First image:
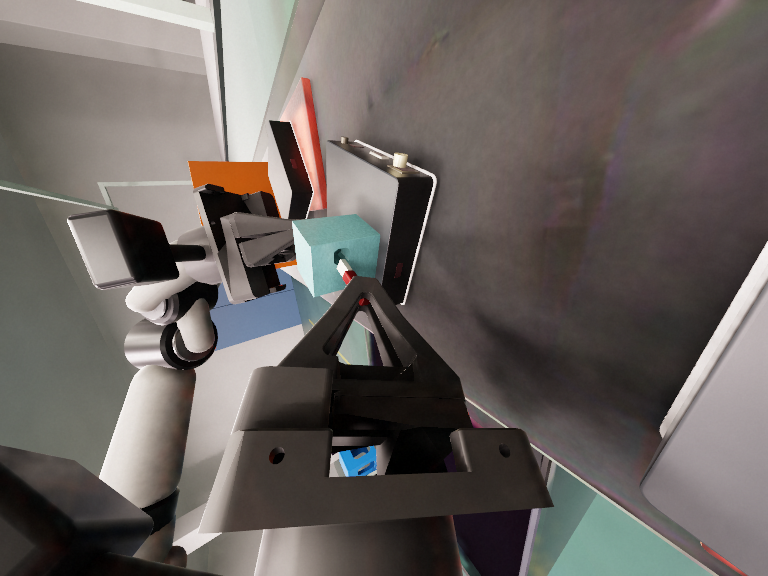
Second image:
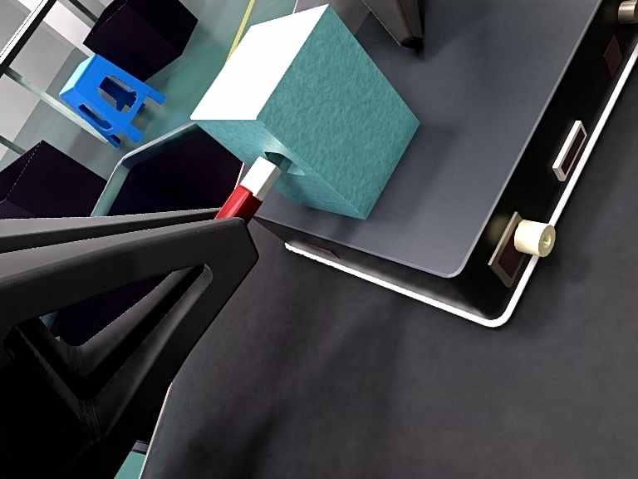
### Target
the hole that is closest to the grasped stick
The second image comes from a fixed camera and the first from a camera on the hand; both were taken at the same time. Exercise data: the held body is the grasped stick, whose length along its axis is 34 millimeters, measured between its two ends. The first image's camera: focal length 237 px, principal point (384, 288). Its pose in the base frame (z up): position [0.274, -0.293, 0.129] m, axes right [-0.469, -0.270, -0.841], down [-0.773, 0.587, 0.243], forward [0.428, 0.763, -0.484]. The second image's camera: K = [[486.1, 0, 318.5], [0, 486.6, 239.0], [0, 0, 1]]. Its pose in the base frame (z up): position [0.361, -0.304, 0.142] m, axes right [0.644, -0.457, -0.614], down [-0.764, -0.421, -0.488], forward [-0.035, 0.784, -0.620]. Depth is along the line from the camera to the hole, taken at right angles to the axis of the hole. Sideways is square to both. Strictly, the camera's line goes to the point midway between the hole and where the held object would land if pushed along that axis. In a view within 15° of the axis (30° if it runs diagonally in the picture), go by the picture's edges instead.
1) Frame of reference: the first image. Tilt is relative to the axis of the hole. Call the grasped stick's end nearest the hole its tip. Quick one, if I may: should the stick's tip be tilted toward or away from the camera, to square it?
Away
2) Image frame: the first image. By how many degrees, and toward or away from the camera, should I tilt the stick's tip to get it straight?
9 degrees, away from the camera.
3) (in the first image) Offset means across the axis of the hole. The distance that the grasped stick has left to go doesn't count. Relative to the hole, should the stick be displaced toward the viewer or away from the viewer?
Toward the viewer
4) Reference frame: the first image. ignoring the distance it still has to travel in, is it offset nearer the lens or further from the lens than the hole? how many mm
further from the lens, 2.9 mm
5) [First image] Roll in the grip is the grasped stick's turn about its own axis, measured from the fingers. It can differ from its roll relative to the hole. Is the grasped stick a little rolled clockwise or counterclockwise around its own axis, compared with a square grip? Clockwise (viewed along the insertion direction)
clockwise
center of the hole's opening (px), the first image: (341, 256)
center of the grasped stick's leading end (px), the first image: (340, 263)
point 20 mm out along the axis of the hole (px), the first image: (356, 273)
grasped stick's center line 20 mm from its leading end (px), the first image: (355, 285)
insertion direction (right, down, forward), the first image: [-0.53, -0.58, 0.62]
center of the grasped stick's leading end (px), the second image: (271, 163)
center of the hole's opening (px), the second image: (284, 163)
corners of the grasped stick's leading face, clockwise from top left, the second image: (259, 155), (275, 165), (283, 171), (266, 161)
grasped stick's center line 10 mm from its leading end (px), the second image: (251, 192)
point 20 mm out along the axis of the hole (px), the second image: (247, 223)
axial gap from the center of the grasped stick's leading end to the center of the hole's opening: 1.2 mm
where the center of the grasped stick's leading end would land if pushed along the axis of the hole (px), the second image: (273, 160)
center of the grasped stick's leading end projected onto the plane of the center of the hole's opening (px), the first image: (339, 262)
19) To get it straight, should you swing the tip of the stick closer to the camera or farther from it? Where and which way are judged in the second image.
farther
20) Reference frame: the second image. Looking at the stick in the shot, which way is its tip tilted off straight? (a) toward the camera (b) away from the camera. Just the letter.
a
